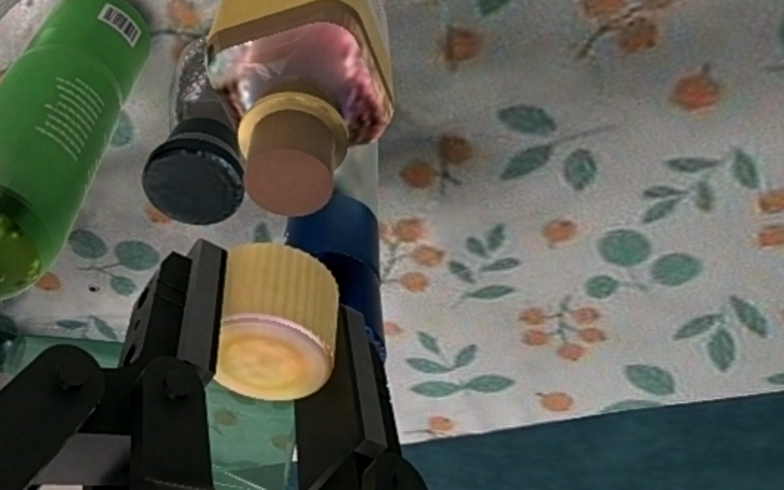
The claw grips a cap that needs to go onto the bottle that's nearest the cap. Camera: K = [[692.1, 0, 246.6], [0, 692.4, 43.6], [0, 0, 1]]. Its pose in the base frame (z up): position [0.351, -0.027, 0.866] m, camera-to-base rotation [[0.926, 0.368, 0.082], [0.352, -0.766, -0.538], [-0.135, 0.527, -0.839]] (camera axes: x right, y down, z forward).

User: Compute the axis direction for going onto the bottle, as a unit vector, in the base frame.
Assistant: [0.00, 0.00, -1.00]
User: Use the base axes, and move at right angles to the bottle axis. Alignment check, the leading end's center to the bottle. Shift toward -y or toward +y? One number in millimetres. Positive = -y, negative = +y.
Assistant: 3.0
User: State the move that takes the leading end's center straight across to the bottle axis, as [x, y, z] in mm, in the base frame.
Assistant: [1.4, -3.0, 0.0]
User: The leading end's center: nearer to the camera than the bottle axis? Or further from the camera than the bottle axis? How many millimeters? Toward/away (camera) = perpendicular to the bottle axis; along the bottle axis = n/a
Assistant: 3.3 mm nearer
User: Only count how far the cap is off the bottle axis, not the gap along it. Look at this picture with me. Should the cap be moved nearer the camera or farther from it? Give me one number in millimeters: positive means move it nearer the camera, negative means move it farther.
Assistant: -3.3 mm
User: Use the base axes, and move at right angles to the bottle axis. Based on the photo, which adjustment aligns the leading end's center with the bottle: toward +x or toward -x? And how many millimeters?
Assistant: 1.4 mm +x
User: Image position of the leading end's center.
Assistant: (273,287)
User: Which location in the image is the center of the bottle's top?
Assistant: (287,184)
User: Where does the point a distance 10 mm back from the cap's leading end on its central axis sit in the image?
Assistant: (267,323)
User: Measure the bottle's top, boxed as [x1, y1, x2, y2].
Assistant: [242, 149, 333, 216]
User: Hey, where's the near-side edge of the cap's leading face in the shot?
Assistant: (278,242)
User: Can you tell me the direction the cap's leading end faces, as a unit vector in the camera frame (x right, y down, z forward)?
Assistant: [0.16, -0.53, 0.83]
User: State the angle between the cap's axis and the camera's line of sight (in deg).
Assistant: 52
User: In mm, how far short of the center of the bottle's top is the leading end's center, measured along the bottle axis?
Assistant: 38.6 mm
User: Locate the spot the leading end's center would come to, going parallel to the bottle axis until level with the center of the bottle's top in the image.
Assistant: (287,175)
